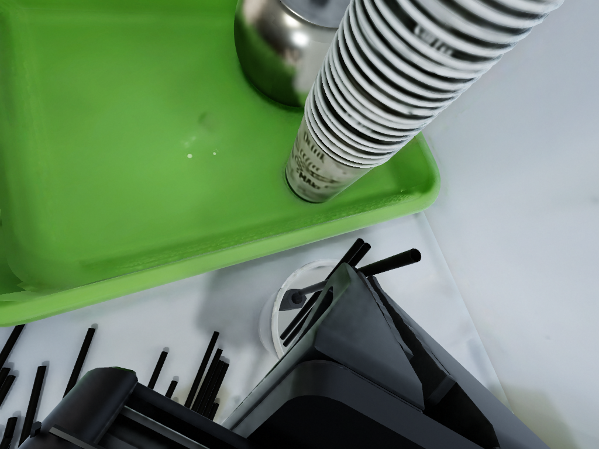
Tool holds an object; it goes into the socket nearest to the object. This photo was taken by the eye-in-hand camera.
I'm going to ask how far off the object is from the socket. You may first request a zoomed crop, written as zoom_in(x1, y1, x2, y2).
zoom_in(260, 260, 360, 360)
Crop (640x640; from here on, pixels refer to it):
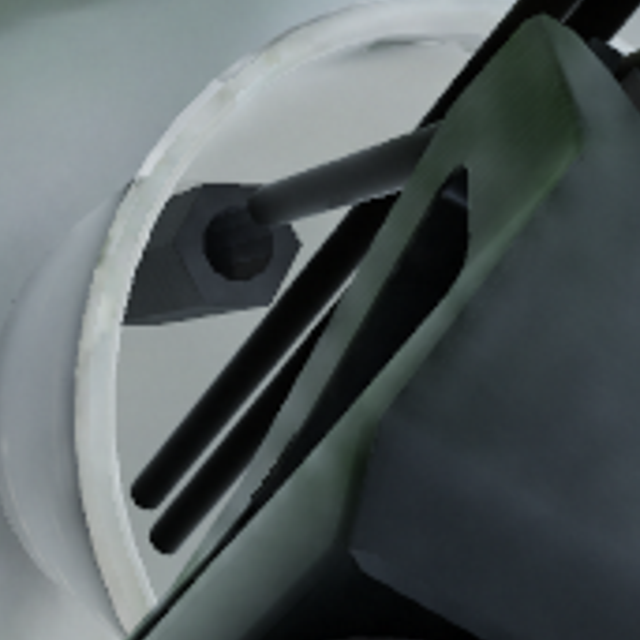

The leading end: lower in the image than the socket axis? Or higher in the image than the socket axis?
higher

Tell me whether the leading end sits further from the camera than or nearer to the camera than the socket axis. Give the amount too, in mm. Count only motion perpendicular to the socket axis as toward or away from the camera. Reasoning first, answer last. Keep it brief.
Leading end at (267, 206), socket at (238, 243)
Gap along the axis ≈ 2.1 mm
Pushed straight in, it lands at (261, 208)
Its miss has a component of 32.0 px further from the camera
Scale that way ≈ 9.33 px/mm
Offset = 32.0 / 9.33 = 3.4 mm
=> further, 3.4 mm
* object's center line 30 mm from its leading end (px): (369, 173)
